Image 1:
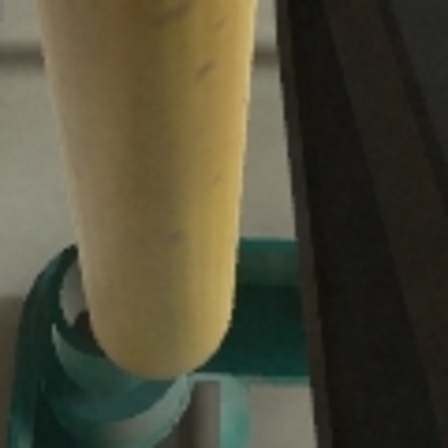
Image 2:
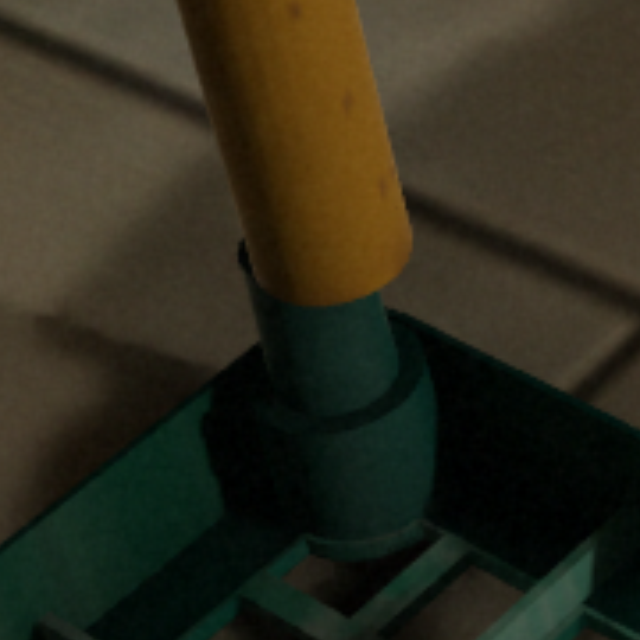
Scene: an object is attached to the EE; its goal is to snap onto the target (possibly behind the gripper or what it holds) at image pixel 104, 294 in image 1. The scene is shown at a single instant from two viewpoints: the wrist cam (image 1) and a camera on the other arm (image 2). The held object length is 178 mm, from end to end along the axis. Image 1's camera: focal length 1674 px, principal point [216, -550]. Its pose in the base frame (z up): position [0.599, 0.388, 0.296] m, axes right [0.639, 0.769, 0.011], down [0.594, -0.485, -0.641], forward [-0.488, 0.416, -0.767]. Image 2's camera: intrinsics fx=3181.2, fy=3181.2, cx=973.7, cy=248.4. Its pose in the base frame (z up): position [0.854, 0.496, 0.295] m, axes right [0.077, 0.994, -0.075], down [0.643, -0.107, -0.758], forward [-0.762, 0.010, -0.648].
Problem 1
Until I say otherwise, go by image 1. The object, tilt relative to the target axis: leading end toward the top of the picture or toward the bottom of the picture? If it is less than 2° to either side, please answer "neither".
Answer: neither
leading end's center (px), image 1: [160, 298]
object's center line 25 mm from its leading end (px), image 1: [157, 246]
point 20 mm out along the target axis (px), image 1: [98, 253]
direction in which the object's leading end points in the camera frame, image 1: [-0.01, 0.64, 0.76]
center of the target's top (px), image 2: [299, 243]
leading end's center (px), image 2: [333, 253]
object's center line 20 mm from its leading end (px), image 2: [299, 125]
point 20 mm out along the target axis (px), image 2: [264, 117]
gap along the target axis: 2.6 mm
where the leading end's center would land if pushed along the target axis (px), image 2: [337, 269]
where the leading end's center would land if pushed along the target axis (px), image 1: [160, 303]
